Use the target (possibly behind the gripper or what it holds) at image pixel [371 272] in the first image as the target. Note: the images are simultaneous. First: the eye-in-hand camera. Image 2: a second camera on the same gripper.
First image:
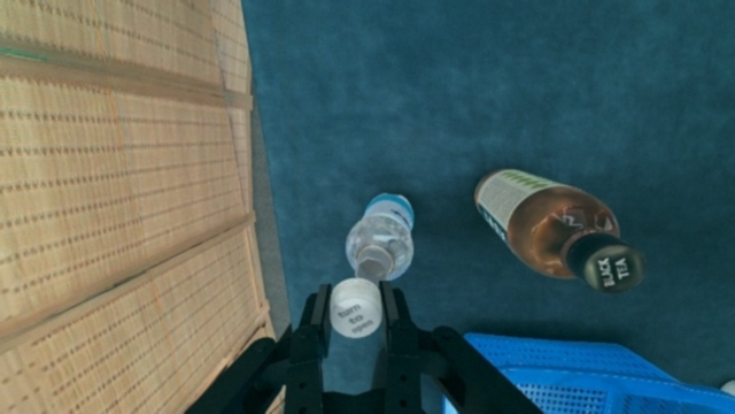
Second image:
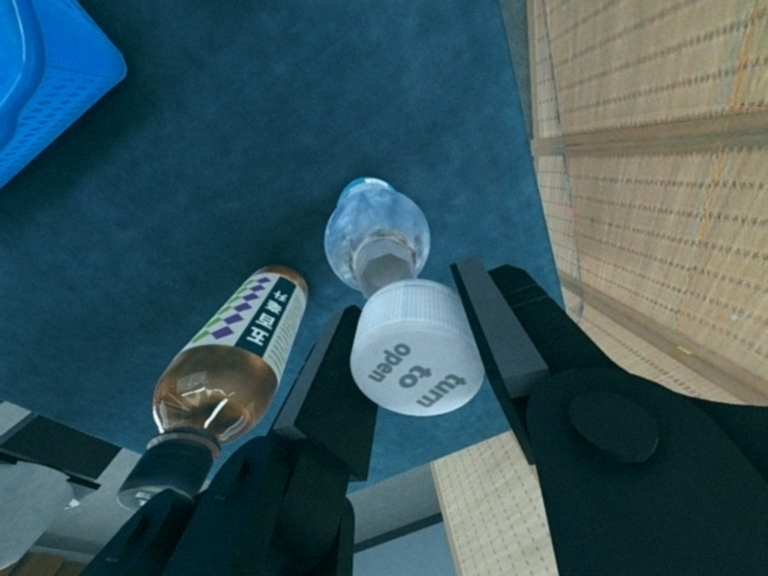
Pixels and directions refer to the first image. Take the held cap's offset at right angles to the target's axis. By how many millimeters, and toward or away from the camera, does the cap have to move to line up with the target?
1 mm toward the camera.
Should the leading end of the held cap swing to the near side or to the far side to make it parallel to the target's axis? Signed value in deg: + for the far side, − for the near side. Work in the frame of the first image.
2
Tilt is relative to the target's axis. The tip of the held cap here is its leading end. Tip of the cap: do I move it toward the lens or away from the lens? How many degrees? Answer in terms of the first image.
Away from the lens, 2°
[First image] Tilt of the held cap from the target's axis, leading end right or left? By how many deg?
13° left
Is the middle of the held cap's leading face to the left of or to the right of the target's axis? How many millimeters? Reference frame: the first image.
4 mm left
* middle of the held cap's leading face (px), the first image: (356, 298)
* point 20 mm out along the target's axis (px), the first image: (366, 287)
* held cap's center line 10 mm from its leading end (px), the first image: (356, 310)
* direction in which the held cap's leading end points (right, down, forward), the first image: [-0.04, -0.35, 0.93]
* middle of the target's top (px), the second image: (387, 280)
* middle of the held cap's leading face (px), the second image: (415, 328)
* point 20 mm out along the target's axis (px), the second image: (394, 306)
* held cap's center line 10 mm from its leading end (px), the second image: (414, 354)
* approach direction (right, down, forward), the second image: [-0.11, -0.48, 0.87]
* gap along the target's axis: 34 mm
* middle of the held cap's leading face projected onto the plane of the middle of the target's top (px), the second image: (396, 275)
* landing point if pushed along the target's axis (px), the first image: (365, 272)
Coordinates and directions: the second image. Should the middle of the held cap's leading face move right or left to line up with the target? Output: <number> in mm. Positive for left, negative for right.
4
